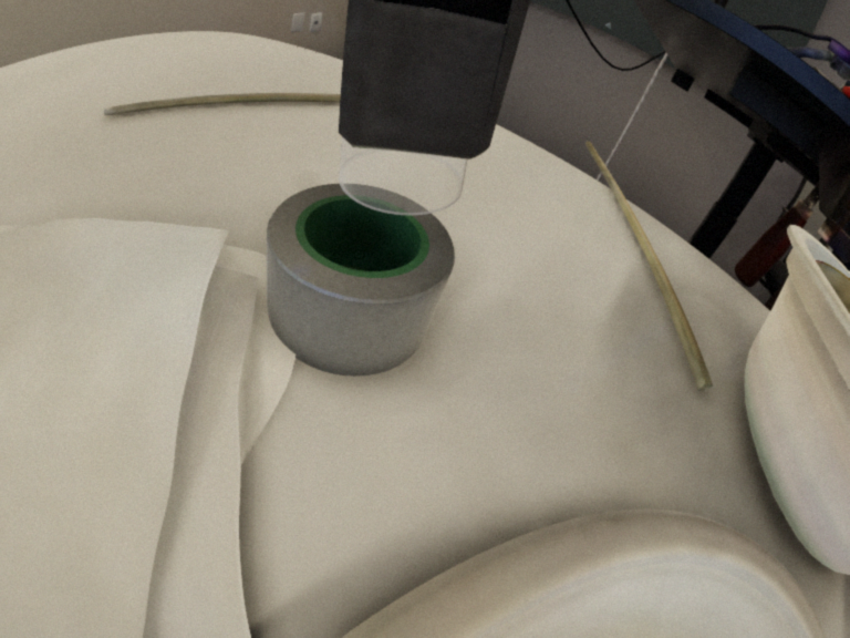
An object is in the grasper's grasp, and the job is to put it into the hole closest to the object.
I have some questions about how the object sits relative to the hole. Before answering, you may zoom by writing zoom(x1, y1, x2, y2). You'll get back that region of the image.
zoom(230, 110, 490, 370)
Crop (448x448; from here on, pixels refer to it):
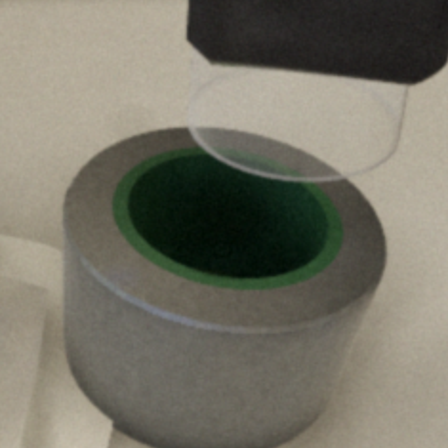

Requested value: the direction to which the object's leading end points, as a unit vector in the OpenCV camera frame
[-0.14, 0.62, 0.77]

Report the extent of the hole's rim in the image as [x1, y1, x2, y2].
[128, 154, 328, 278]

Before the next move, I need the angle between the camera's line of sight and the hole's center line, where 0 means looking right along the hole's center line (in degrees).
54.3

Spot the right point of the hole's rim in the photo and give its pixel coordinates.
x=328, y=232

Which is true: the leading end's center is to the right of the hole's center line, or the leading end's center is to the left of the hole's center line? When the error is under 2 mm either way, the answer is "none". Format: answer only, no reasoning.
right

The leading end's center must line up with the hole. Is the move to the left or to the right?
left

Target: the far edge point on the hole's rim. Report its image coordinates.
x=244, y=158

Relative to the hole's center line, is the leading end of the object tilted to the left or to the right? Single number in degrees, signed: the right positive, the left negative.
6.8

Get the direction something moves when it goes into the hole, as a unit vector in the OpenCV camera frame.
[-0.26, 0.66, 0.71]

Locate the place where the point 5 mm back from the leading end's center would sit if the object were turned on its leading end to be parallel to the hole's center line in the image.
x=305, y=79

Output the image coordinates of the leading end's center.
x=294, y=118

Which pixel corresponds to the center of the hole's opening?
x=229, y=209

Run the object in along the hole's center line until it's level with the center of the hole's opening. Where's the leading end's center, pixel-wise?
x=268, y=218

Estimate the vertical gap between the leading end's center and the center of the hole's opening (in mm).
14.4

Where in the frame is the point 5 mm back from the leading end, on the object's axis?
x=299, y=80

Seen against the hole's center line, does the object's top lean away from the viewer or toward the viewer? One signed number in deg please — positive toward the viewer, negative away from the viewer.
4.3
